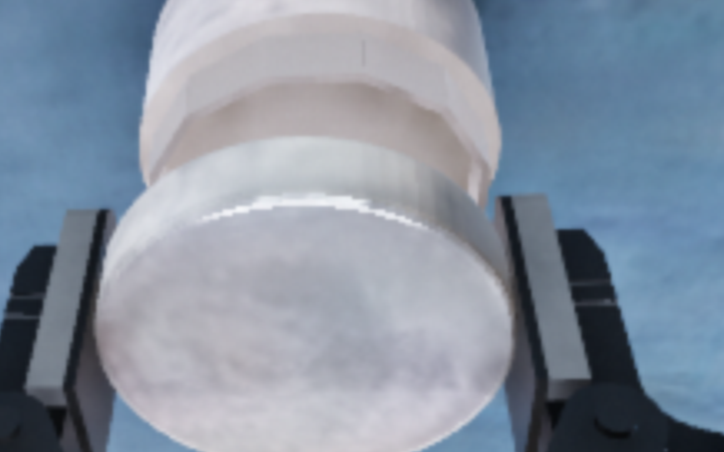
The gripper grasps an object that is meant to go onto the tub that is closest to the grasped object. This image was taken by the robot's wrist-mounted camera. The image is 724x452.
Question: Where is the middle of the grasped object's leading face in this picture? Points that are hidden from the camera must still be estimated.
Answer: [302, 287]
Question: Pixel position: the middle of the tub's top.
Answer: [317, 204]
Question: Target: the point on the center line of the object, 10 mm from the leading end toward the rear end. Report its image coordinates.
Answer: [302, 339]
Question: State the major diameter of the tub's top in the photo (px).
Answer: 342
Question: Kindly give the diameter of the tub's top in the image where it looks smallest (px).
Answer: 238
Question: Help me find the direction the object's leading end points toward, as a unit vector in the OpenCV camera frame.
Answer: [0.07, -0.70, 0.71]
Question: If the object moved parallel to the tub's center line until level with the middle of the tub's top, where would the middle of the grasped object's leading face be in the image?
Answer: [302, 219]
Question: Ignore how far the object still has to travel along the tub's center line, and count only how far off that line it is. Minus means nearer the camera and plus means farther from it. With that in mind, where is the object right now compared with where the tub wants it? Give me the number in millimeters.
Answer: +3.1 mm
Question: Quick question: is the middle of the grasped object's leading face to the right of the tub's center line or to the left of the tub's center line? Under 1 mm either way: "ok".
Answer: Left
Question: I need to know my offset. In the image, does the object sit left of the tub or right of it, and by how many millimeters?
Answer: Left of it, 2.3 mm
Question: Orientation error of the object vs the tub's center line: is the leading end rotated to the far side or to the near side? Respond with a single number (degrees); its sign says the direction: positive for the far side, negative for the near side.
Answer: 3
